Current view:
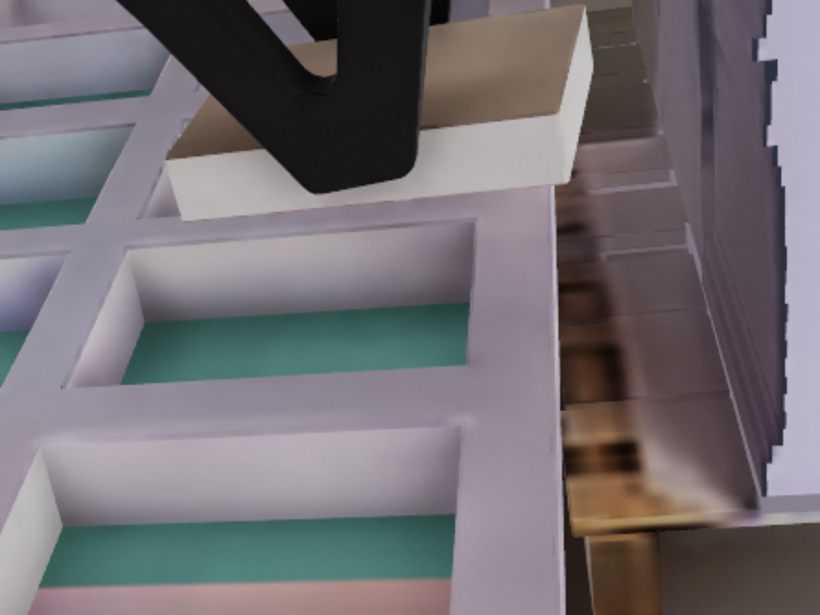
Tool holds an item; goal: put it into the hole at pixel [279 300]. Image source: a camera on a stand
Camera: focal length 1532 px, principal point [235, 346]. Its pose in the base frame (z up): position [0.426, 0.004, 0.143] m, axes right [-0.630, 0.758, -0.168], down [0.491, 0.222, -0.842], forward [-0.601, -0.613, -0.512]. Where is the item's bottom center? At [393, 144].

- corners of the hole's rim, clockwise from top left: [126, 247], [477, 221], [467, 366], [62, 387]
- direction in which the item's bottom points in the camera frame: [0.24, 0.84, 0.48]
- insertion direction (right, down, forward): [0.17, 0.84, 0.51]
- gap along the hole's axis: 21 mm
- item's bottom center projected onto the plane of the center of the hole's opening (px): [410, 275]
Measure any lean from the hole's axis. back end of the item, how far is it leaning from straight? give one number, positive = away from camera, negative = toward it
+1.7°
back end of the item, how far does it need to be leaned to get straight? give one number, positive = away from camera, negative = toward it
-1.7°
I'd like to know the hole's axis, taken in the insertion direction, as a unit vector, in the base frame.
[0.00, 0.00, -1.00]
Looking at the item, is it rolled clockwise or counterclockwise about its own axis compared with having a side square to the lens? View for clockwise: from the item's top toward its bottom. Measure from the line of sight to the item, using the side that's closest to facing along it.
clockwise
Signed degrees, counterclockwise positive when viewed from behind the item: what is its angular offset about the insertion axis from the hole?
-6.4
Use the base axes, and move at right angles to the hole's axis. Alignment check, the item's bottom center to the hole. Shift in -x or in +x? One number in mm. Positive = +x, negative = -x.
14
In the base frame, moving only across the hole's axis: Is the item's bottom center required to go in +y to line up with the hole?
no
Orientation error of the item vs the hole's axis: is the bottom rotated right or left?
right
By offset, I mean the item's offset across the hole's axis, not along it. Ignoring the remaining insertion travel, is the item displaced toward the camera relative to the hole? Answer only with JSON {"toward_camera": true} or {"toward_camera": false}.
{"toward_camera": false}
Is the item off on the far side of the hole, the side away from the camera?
Yes
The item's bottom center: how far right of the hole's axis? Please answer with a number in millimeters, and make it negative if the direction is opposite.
20
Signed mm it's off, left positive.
-20 mm
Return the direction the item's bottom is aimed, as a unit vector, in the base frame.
[-0.03, 0.08, -1.00]
